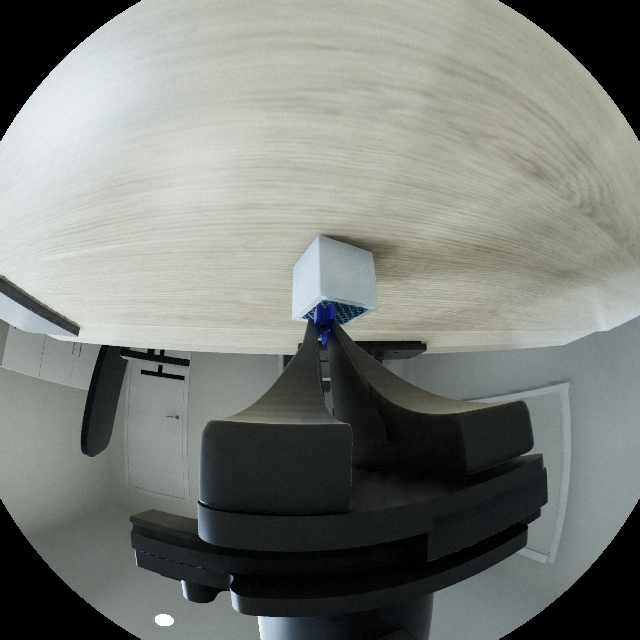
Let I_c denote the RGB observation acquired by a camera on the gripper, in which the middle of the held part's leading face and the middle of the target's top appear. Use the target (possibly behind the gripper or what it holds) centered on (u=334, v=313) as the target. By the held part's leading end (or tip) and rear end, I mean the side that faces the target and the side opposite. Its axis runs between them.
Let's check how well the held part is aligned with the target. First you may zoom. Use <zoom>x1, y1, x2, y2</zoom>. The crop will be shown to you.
<zoom>250, 230, 430, 410</zoom>
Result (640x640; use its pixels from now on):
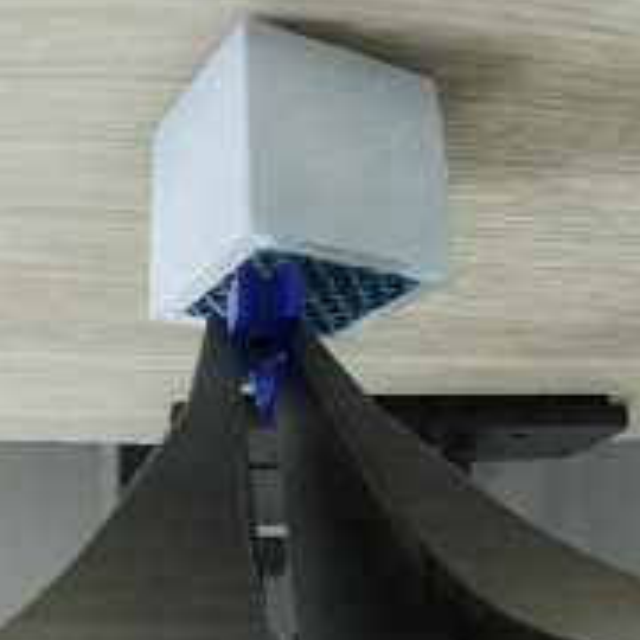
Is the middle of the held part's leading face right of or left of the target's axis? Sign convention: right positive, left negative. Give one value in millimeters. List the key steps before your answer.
Leading end at (250, 321), target at (299, 297)
Gap along the axis ≈ 4.3 mm
Pushed straight on, it lands at (249, 297)
Its miss has a component of 49.4 px left
Scale that way ≈ 6.03 px/mm
Offset = 49.4 / 6.03 = 8.2 mm
So: -8.2
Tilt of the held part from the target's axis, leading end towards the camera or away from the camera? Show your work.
Leading end at (250, 321)
10 mm back along its center line: (250, 379)
If it were straight, that would be at (251, 380)
The difference has a component of 0.7 px towards the camera
At about 1.77 px/mm, that's 0.7 / 1.77 = 0.4 mm
Its rear end leans asin(0.4 / 10) = 2° that way, so its leading end points away from the camera
So: Away
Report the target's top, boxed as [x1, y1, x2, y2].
[145, 228, 465, 347]
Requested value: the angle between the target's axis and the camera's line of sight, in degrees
68°
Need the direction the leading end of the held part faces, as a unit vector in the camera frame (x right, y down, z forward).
[-0.01, -0.93, 0.38]
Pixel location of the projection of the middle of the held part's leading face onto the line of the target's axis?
(300, 322)
